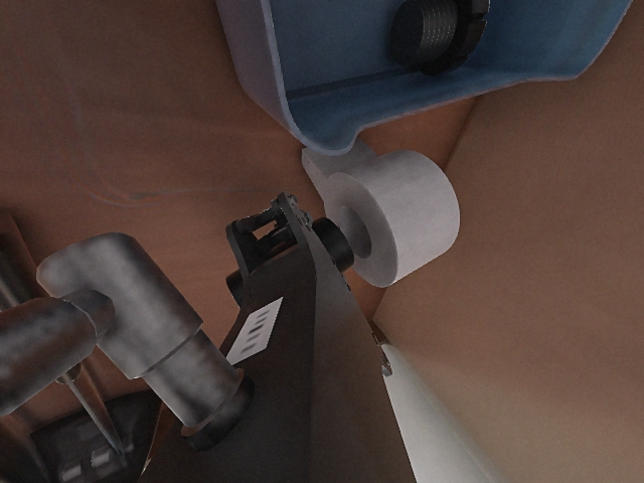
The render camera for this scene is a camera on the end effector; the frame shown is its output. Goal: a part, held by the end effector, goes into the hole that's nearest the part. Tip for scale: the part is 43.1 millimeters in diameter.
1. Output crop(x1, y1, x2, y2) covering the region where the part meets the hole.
crop(300, 170, 420, 290)
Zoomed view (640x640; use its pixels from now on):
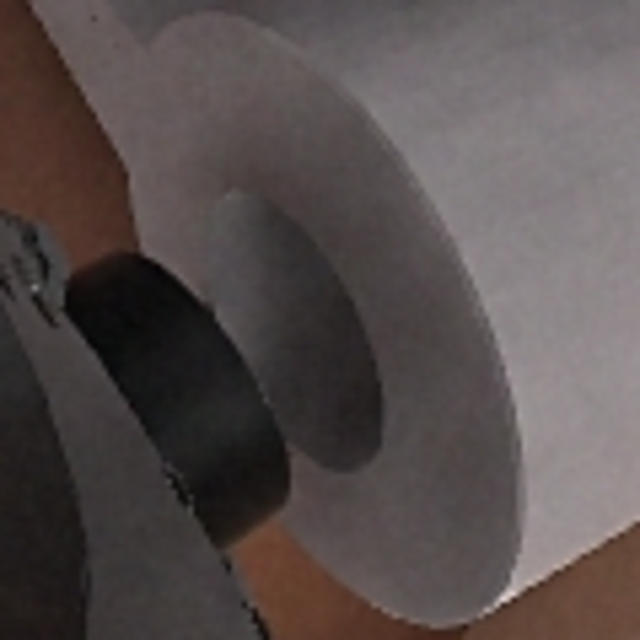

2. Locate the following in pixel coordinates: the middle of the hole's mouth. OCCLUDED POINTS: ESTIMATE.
(286, 335)

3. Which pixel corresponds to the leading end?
(189, 383)

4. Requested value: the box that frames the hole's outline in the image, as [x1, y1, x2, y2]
[204, 191, 384, 473]

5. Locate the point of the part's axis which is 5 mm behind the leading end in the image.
(160, 402)

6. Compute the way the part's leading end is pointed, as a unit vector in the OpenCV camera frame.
[0.80, -0.52, 0.30]

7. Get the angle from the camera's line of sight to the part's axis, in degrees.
70°

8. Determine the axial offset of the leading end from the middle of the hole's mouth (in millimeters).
17.5 mm

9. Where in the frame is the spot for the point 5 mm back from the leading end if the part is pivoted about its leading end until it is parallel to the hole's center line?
(158, 398)

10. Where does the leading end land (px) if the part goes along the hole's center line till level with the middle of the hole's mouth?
(294, 332)

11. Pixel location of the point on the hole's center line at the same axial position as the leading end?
(183, 385)

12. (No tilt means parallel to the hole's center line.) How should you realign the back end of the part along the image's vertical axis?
Tilt it up

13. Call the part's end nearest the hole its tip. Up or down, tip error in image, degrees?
Up 7°

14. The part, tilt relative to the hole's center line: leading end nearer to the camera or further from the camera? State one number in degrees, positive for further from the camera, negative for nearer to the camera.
0

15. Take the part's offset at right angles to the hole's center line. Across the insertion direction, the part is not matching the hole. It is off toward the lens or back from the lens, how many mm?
Toward the lens, 2.9 mm.

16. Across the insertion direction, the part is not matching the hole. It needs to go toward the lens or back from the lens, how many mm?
Back from the lens, 2.9 mm.

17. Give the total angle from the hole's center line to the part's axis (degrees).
7°
